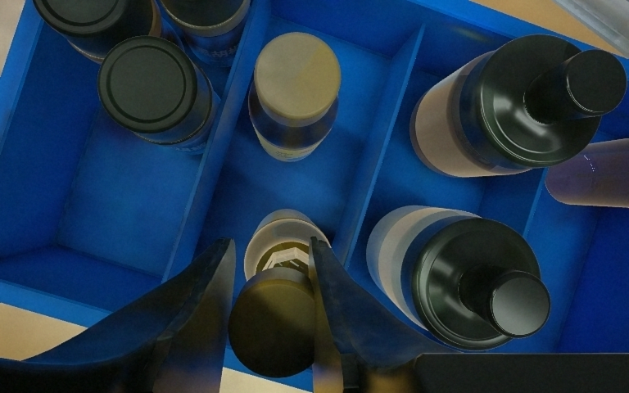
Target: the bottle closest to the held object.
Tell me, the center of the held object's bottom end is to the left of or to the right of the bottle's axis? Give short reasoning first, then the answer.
Leading end at (279, 310), bottle at (292, 286)
Gap along the axis ≈ 3.2 mm
Pushed straight on, it lands at (279, 307)
Its miss has a component of 12.4 px to the left
Scale that way ≈ 3.18 px/mm
Offset = 12.4 / 3.18 = 3.9 mm
=> left
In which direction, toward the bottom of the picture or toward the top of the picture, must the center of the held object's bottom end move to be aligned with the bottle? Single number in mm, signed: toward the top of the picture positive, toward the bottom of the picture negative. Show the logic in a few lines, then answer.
Leading end at (279, 310), bottle at (292, 286)
Gap along the axis ≈ 3.2 mm
Pushed straight on, it lands at (279, 307)
Its miss has a component of 20.5 px toward the bottom of the picture
Scale that way ≈ 3.16 px/mm
Offset = 20.5 / 3.16 = 6.5 mm
=> 6.5
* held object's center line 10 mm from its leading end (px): (279, 320)
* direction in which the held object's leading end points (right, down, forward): [-0.05, -0.03, 1.00]
